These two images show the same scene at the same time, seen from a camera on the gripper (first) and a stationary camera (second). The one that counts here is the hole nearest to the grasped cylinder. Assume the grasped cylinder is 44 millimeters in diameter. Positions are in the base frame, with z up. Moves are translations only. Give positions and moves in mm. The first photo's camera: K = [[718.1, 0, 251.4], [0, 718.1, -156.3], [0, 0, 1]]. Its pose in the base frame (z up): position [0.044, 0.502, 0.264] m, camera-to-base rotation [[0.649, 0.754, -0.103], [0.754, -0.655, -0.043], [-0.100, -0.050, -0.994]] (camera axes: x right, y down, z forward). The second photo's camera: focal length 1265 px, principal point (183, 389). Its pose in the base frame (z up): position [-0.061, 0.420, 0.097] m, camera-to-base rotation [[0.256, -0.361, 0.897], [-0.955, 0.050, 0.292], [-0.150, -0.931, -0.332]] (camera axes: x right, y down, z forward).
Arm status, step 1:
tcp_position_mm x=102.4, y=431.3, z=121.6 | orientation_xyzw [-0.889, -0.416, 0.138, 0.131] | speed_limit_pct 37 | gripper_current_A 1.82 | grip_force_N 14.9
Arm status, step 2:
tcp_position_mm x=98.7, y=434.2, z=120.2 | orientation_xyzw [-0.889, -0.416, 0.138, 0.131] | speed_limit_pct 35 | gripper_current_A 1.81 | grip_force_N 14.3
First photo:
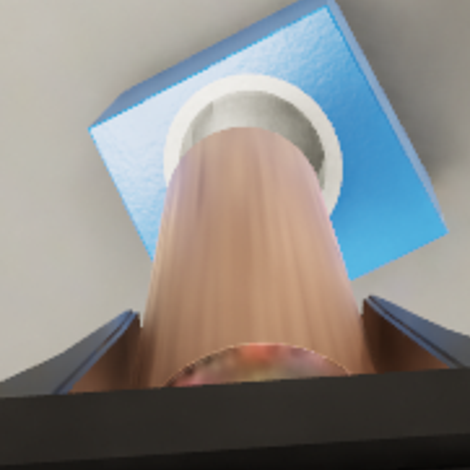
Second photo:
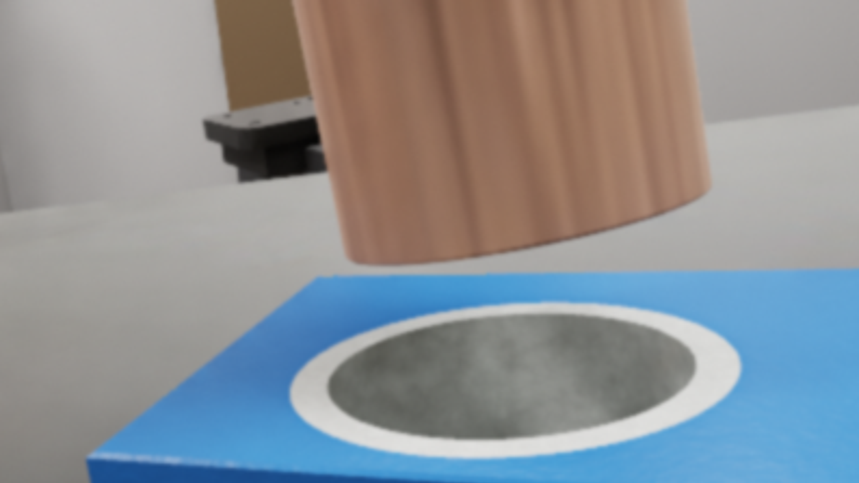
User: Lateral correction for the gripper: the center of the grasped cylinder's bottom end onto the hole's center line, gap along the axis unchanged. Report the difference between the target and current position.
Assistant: x=-2.8, y=3.1, z=0.0
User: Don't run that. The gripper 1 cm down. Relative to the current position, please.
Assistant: x=0.0, y=0.0, z=-10.0
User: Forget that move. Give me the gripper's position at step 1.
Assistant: x=102.4, y=431.3, z=121.6
